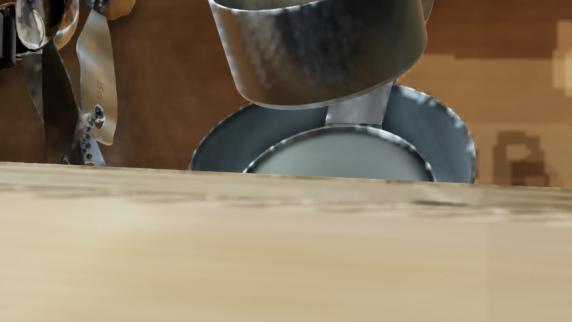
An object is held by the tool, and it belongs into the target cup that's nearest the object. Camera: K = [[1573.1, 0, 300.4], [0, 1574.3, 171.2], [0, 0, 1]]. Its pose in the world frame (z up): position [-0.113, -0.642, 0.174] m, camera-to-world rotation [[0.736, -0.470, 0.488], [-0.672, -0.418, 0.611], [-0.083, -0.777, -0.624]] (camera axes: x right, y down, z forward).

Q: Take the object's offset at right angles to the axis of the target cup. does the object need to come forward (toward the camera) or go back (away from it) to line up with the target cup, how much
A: back, 6.1 mm

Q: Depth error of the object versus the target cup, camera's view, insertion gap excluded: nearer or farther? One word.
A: nearer

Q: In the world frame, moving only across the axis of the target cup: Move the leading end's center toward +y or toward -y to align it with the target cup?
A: +y

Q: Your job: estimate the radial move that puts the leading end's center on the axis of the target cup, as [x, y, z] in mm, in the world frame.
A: [2.9, 5.5, 0.0]

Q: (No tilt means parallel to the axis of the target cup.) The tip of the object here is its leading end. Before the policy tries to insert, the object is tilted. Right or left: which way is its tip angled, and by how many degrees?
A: Right, 8.0 degrees

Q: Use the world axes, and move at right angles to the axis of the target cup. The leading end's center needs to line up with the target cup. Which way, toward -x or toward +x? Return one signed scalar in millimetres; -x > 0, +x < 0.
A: -2.9

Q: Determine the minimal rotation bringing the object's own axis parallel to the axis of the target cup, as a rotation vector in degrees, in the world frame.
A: [13, 0, 0]

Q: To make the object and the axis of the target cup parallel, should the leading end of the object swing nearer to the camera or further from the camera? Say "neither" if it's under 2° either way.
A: Further

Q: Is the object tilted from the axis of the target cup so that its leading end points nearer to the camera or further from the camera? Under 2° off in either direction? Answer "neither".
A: Nearer

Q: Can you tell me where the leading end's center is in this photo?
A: (331, 66)

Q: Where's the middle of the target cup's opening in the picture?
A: (335, 168)

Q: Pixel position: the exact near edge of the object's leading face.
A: (332, 109)

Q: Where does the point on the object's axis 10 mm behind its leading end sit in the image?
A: (322, 32)

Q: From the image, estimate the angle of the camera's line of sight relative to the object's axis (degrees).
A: 65.7

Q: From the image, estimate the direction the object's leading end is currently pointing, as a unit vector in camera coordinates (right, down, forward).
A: [0.23, 0.86, 0.47]

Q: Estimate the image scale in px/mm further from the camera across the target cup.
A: 2.2

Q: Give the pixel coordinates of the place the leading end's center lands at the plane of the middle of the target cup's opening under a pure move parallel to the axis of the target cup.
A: (341, 181)
